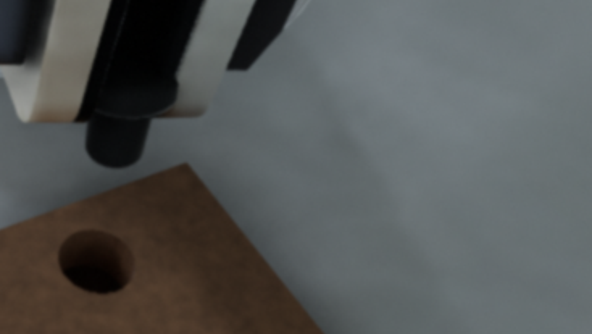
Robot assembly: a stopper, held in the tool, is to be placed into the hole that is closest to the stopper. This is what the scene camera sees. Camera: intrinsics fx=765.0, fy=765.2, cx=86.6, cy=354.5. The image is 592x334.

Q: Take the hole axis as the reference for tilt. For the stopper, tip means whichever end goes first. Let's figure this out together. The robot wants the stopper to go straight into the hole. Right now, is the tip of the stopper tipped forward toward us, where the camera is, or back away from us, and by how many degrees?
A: Forward toward us, 7 degrees.

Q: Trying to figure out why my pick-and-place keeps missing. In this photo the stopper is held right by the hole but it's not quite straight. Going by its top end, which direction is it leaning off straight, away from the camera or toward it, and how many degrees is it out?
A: Away from the camera, 7°

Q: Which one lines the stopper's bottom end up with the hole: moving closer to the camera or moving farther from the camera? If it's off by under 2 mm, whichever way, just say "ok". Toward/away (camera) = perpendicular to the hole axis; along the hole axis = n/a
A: Closer

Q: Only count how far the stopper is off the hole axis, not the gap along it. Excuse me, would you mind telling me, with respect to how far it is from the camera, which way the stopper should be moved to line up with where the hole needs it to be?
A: Nearer the camera

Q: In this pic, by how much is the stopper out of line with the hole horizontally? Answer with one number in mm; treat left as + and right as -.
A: +1 mm

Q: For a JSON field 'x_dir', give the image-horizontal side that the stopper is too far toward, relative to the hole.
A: left

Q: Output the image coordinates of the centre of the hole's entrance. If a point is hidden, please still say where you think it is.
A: (97, 260)

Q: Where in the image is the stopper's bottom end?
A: (113, 153)

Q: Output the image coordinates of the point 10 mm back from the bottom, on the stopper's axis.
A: (127, 66)

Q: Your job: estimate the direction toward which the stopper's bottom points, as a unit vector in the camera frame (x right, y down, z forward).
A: [-0.11, 0.60, 0.79]

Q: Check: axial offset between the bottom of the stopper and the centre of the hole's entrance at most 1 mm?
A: No

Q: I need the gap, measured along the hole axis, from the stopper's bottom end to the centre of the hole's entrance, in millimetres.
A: 12

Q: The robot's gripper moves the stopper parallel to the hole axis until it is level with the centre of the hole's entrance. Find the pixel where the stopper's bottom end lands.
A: (95, 226)

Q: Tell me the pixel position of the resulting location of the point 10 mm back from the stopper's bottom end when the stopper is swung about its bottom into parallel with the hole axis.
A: (132, 75)
